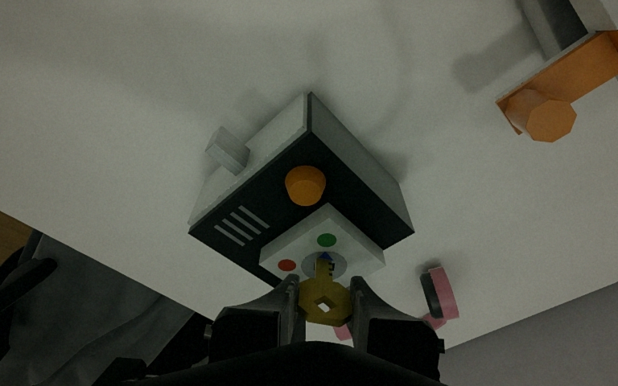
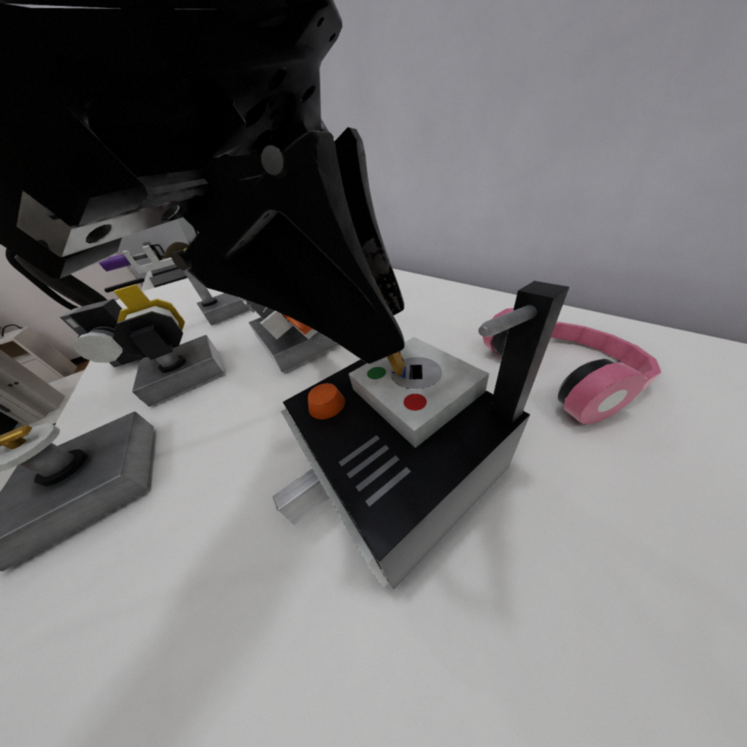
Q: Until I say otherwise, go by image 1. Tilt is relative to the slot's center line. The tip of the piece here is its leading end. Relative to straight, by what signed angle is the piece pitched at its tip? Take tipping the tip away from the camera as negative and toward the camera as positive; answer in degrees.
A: -16°

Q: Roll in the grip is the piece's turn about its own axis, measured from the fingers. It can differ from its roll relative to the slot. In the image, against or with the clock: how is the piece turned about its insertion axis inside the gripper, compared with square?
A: with the clock

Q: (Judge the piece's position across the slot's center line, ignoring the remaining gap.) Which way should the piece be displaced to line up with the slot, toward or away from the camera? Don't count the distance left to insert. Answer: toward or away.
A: away

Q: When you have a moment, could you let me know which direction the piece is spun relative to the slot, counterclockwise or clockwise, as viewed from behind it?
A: Clockwise

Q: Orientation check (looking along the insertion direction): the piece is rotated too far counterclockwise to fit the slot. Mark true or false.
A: False
